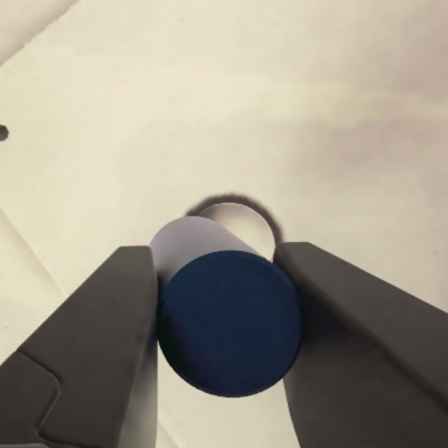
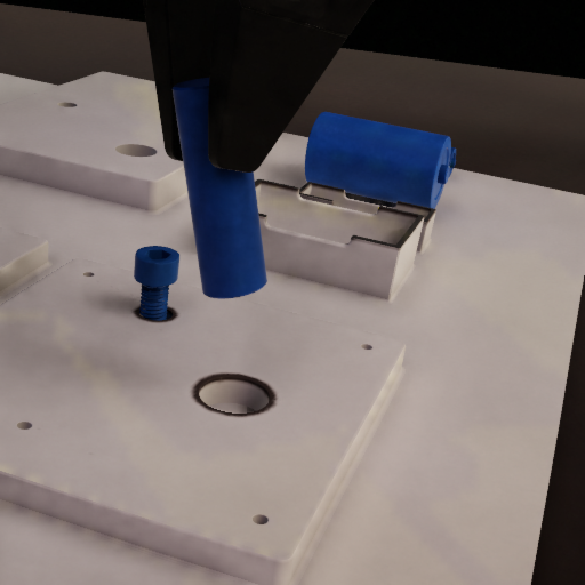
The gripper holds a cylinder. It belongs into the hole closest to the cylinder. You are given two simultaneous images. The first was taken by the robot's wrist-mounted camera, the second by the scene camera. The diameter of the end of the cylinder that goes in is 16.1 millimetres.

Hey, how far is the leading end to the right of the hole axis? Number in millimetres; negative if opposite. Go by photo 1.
-3.0

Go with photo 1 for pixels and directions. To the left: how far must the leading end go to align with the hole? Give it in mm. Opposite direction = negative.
-3.0

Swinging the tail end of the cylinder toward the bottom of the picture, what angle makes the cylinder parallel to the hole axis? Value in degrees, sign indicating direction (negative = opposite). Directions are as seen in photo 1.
8

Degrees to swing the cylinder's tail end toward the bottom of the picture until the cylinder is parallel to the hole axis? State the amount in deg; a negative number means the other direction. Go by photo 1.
8

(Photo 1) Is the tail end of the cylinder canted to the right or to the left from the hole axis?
Right

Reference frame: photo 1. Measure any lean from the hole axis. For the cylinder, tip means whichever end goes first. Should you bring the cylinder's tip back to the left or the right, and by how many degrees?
The right, 12°

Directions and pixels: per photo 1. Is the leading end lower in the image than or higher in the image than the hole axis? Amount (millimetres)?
Higher, 5.1 mm

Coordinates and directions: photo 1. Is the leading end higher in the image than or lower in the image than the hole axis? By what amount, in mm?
Higher, 5.1 mm
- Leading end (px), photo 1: (193, 265)
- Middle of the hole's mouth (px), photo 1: (228, 248)
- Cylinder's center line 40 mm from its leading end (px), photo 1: (222, 309)
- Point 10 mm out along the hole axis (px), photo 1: (224, 261)
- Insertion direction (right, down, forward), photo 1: [0.19, -0.21, 0.96]
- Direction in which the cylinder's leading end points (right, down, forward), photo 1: [-0.02, -0.08, 1.00]
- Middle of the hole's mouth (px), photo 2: (234, 394)
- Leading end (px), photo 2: (235, 288)
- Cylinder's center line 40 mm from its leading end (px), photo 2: (212, 122)
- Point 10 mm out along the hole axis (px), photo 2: (238, 360)
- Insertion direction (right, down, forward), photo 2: [-0.12, 0.90, 0.41]
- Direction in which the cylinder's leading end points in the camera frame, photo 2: [0.11, 0.94, 0.33]
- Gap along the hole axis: 32.1 mm
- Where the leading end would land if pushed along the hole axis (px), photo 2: (223, 403)
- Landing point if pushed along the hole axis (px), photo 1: (213, 222)
